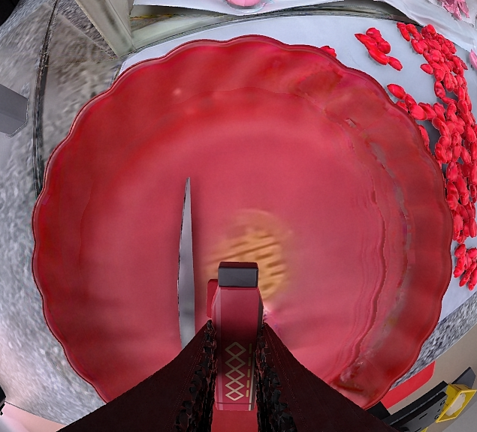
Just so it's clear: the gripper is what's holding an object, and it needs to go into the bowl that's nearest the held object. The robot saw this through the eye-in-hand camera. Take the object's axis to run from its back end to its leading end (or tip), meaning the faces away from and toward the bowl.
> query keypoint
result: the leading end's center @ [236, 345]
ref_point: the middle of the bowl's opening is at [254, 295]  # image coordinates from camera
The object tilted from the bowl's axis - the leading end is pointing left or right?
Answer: Right
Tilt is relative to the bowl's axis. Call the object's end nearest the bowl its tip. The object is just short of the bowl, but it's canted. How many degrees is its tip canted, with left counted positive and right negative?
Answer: -2°
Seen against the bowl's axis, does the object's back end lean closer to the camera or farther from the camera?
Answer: Farther
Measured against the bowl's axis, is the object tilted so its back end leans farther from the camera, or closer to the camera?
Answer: Farther
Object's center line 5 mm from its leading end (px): [236, 352]
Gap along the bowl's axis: 9 mm
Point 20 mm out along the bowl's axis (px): [258, 316]
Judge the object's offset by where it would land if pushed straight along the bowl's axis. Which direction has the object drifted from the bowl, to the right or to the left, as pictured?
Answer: It has drifted to the left.
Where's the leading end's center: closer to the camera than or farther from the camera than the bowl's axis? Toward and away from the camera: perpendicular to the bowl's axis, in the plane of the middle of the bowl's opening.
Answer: Farther
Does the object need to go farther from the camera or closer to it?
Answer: Closer to the camera, by 19 mm.
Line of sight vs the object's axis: 38°
